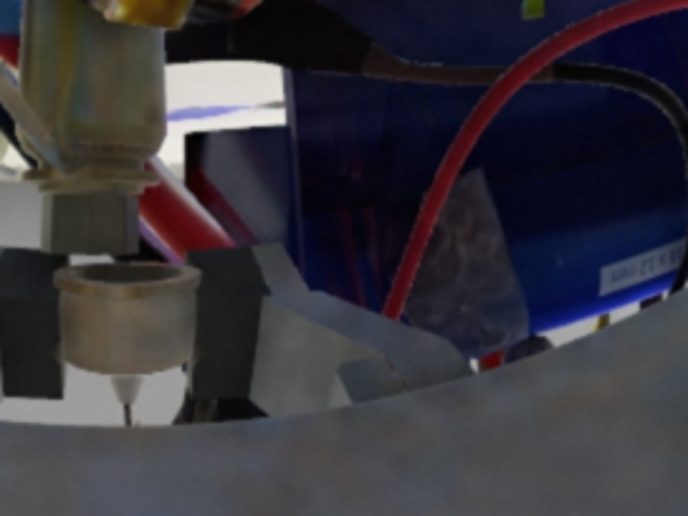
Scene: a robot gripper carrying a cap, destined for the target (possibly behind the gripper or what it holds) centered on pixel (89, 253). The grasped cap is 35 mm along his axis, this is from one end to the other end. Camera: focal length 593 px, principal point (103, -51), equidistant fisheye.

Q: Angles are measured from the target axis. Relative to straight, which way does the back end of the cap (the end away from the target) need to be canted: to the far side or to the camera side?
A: Camera side

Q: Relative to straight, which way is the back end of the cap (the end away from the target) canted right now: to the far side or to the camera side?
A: Far side

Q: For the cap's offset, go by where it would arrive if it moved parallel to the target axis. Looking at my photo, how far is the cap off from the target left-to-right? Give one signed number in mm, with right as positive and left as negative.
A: +5 mm
